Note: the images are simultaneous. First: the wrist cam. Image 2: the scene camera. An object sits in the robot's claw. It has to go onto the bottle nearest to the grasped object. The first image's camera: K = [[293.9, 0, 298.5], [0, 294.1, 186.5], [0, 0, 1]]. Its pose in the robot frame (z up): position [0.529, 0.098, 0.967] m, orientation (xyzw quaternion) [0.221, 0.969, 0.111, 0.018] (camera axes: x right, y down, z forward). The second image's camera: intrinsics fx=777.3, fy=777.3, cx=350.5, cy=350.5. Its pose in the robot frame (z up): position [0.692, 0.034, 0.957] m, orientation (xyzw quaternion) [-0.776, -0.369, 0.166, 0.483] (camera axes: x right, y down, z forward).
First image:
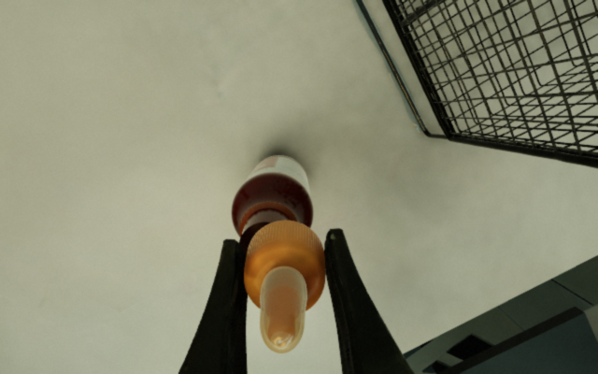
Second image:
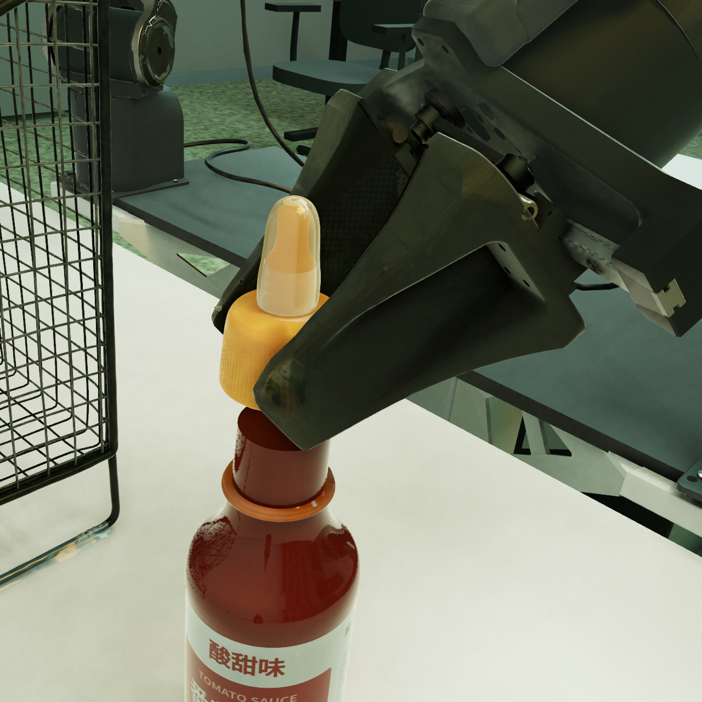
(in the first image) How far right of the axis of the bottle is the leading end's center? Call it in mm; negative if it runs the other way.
9.0
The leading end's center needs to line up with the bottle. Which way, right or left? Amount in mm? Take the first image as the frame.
9.0 mm left
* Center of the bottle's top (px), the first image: [266, 247]
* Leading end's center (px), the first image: [285, 255]
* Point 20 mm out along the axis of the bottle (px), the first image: [261, 270]
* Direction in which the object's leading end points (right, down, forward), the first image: [-0.02, -0.23, 0.97]
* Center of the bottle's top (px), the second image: [285, 422]
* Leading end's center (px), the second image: [281, 381]
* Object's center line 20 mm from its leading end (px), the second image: [286, 312]
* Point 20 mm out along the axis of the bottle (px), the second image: [290, 354]
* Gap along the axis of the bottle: 6.9 mm
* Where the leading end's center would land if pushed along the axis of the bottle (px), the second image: [280, 403]
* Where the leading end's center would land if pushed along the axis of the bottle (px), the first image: [286, 248]
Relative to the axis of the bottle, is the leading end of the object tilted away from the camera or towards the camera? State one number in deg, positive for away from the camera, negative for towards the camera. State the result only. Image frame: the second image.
0
